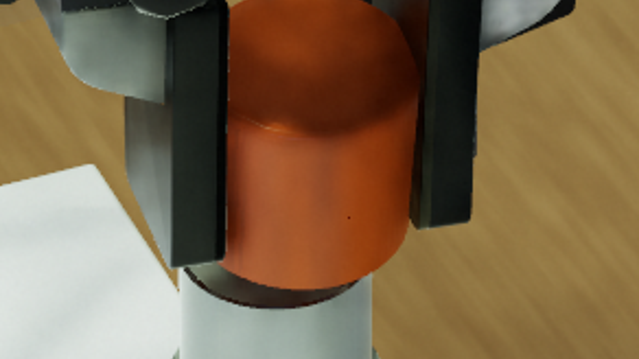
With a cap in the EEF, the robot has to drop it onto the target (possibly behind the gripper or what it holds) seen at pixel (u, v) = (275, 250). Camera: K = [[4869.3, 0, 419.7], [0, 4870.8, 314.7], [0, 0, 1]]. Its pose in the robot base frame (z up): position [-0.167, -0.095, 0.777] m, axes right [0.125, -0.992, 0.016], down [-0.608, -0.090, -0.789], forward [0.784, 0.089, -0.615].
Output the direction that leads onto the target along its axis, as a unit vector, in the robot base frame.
[0.00, 0.00, -1.00]

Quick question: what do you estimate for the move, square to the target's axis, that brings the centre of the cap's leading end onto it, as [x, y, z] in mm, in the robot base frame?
[0.7, 2.8, 0.0]

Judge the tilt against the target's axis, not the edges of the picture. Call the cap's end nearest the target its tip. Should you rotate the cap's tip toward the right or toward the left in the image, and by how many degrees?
Toward the right, 3°

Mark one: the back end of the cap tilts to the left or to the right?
right

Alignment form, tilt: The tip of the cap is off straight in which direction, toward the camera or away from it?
The tip is off straight by 7° away from the camera.

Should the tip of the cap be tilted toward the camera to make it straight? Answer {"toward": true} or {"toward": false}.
{"toward": true}

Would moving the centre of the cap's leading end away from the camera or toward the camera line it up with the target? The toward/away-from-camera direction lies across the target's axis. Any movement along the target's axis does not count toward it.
Away

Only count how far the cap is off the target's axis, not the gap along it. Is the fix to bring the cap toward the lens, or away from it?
Away from the lens, 1.1 mm.

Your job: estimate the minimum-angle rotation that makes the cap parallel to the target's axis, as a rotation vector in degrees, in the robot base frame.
[-4, 7, 0]
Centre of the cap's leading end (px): [297, 212]
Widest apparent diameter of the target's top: 193 px
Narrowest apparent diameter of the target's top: 115 px
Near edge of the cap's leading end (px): [296, 291]
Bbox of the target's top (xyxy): [179, 193, 371, 309]
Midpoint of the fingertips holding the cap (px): [296, 205]
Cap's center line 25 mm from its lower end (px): [307, 60]
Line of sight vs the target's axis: 53°
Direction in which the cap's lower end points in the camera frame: [-0.07, 0.70, 0.71]
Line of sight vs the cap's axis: 46°

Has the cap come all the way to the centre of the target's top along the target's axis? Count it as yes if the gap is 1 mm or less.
No
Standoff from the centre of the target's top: 6.7 mm
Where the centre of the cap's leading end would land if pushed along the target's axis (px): [297, 255]
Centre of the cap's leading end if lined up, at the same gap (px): [275, 206]
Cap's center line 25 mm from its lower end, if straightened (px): [297, 43]
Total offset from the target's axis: 2.9 mm
